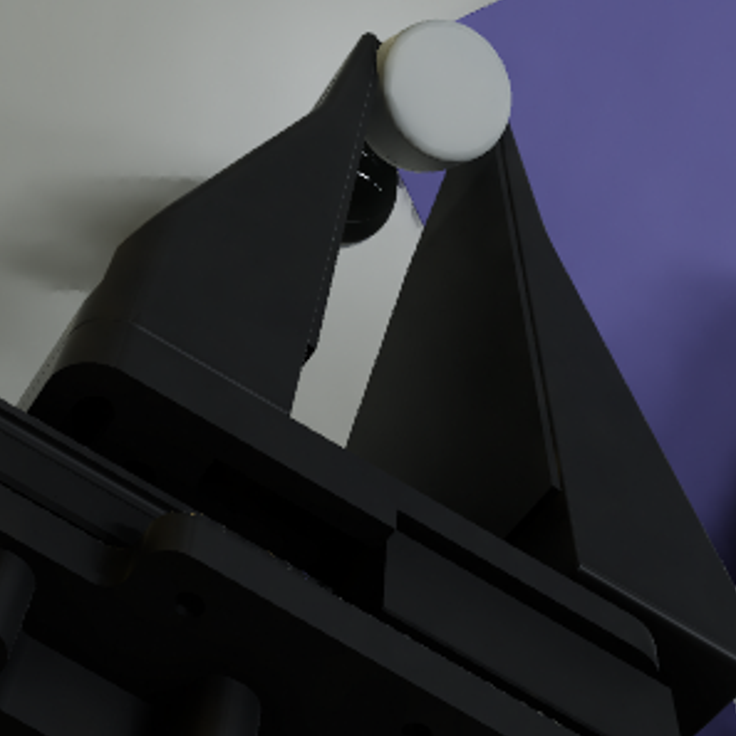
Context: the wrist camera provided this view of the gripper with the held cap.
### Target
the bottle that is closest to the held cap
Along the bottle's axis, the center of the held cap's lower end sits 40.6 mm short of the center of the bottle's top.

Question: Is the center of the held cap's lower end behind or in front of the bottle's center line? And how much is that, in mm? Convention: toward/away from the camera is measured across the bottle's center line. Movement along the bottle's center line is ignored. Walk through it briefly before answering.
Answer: Leading end at (414, 104), bottle at (359, 175)
Gap along the axis ≈ 40.6 mm
Pushed straight on, it lands at (332, 145)
Its miss has a component of 12.8 px toward the viewer
Scale that way ≈ 4.9 px/mm
Offset = 12.8 / 4.9 = 2.6 mm
Answer: In front, 2.6 mm

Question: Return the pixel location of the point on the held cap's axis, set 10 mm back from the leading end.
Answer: (439, 92)

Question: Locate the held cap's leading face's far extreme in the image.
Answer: (468, 80)

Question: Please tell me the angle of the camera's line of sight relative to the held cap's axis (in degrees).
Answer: 25 deg

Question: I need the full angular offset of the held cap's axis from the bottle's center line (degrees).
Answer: 0 deg
